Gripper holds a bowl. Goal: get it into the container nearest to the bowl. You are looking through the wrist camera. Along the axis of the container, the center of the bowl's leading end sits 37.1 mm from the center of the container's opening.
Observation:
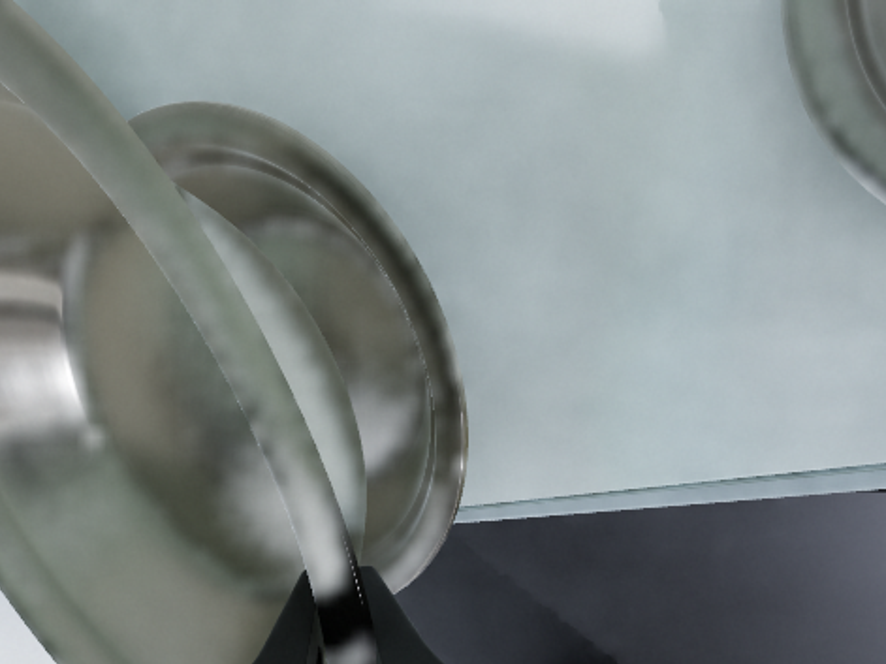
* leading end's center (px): (199, 423)
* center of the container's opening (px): (217, 408)
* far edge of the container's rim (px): (118, 461)
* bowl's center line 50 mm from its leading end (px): (84, 478)
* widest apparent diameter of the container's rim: 504 px
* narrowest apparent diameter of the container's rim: 328 px
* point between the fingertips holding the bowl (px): (339, 587)
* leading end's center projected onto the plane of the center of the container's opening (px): (257, 392)
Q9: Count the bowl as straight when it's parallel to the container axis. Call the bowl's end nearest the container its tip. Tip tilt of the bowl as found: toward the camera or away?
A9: As found, the tip is tilted 3° toward the camera.
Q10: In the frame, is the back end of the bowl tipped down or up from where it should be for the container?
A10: up
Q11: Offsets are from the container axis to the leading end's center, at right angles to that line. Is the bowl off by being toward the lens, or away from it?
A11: Toward the lens, 31 mm.
